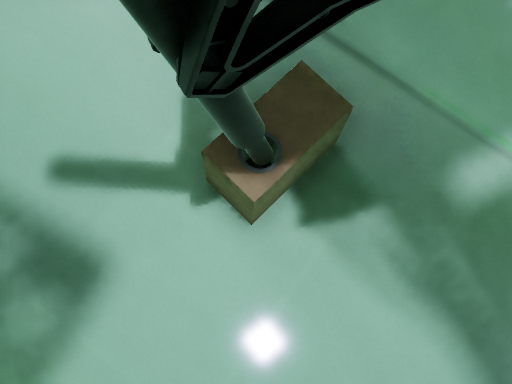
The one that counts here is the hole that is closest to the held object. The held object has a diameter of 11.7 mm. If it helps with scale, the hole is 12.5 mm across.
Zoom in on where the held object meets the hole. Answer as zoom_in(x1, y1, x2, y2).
zoom_in(220, 90, 330, 200)
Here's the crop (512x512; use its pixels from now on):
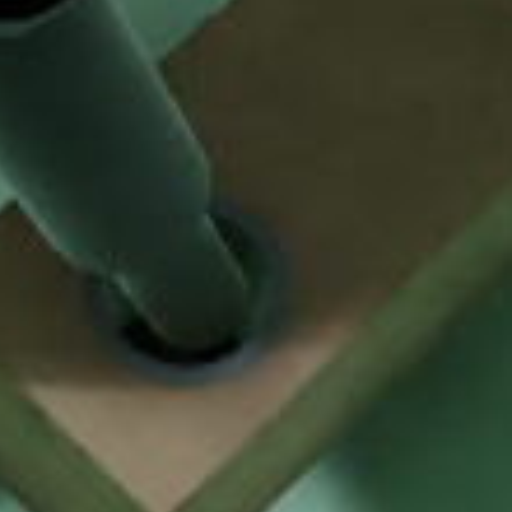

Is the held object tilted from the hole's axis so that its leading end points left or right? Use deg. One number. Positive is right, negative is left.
14.8

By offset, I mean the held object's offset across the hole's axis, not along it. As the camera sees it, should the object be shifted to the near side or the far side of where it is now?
the far side
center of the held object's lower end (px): (199, 303)
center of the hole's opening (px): (186, 286)
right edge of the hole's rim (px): (270, 296)
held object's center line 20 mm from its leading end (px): (135, 209)
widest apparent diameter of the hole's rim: 167 px
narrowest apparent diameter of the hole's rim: 157 px
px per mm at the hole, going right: 13.4
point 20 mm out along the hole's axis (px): (198, 189)
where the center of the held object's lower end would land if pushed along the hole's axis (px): (198, 308)
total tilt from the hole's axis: 14.9 degrees
